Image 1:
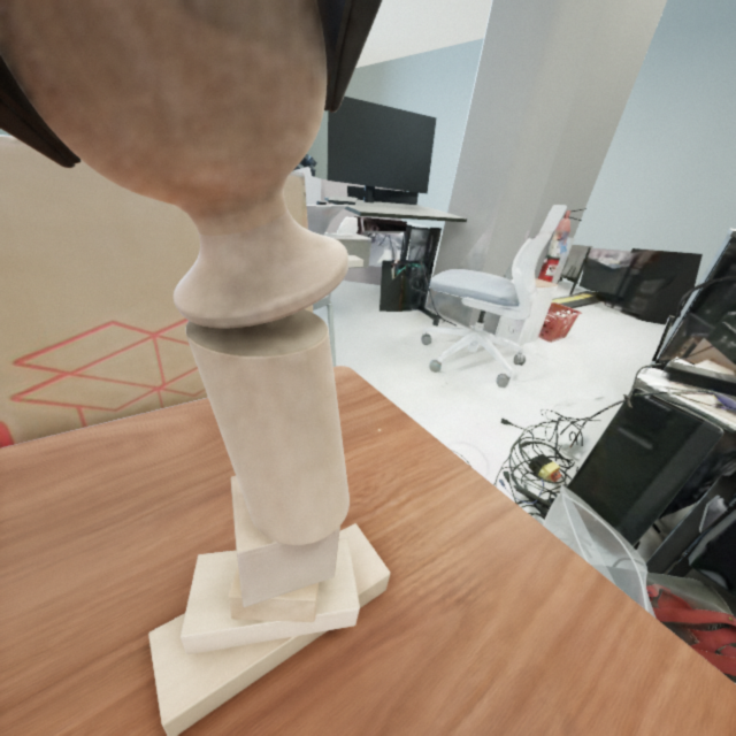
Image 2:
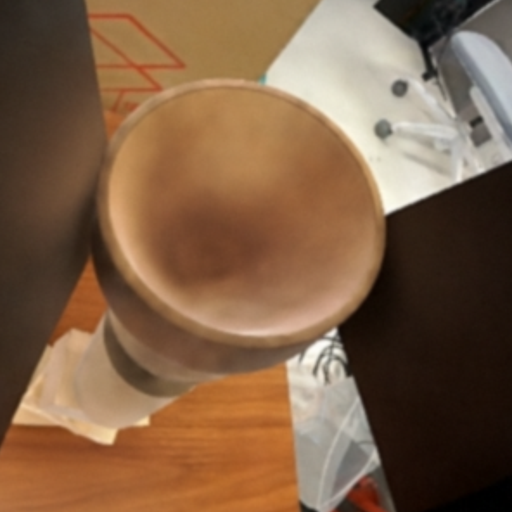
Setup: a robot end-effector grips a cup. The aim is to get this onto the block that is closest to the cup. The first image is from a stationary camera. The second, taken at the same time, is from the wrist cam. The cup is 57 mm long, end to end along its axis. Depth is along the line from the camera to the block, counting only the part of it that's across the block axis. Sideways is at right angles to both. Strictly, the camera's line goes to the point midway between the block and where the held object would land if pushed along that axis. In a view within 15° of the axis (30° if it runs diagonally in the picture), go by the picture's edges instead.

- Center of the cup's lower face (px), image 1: (266, 282)
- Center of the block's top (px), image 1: (261, 324)
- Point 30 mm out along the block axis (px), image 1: (256, 179)
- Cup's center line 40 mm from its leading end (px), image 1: (187, 69)
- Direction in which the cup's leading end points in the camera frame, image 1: [0.15, 0.75, 0.64]
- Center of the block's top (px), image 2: (162, 336)
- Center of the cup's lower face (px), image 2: (189, 302)
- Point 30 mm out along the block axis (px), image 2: (224, 308)
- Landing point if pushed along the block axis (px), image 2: (176, 309)
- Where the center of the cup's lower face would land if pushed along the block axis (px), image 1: (267, 310)
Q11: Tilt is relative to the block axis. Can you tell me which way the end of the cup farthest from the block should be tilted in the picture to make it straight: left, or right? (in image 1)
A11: Right
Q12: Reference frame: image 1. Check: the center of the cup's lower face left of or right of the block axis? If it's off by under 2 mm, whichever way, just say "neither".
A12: neither
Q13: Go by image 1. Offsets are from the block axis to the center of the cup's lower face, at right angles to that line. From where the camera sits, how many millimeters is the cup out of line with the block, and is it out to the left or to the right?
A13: 1.6 mm, to the right
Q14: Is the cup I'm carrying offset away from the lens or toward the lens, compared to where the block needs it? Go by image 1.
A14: It's offset away from the lens.
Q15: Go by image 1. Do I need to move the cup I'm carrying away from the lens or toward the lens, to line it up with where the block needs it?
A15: I need to move it toward the lens.
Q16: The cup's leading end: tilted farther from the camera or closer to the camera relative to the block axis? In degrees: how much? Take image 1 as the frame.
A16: Farther, 7°
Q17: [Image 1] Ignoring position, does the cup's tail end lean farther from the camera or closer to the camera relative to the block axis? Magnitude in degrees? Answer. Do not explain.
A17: Closer, 7°
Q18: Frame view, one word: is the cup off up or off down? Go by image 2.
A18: up
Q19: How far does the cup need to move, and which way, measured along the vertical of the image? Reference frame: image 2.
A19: 4.7 mm toward the bottom
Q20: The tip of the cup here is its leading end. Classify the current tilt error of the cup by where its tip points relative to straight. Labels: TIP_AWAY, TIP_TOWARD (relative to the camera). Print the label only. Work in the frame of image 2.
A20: TIP_AWAY
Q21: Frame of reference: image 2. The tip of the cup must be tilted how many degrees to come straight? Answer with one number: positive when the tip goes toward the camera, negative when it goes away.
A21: +17°
